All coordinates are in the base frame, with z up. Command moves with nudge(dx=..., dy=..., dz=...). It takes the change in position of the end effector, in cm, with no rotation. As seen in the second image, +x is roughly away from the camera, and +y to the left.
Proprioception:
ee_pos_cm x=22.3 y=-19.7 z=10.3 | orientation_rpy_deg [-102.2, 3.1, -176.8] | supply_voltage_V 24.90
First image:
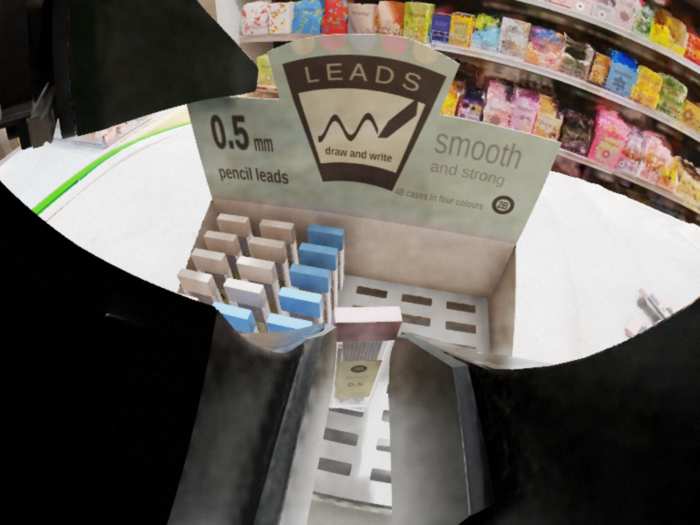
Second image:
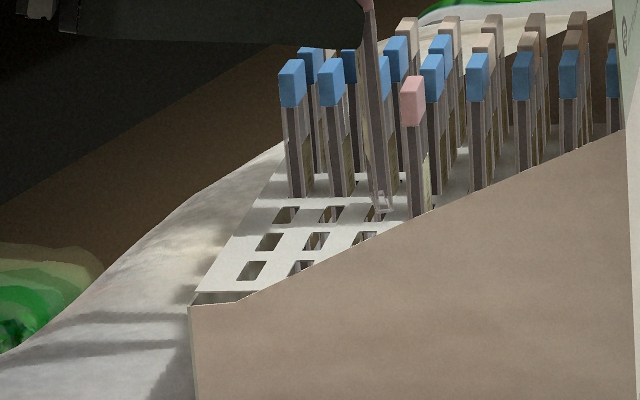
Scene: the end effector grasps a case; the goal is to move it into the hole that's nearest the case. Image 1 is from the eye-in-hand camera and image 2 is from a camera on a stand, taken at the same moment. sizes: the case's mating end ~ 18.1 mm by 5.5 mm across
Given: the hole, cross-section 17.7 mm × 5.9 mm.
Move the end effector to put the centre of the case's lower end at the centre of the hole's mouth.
nudge(dx=0.2, dy=0.2, dz=-0.4)

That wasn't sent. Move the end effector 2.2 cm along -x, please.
nudge(dx=-2.2, dy=0.0, dz=0.0)
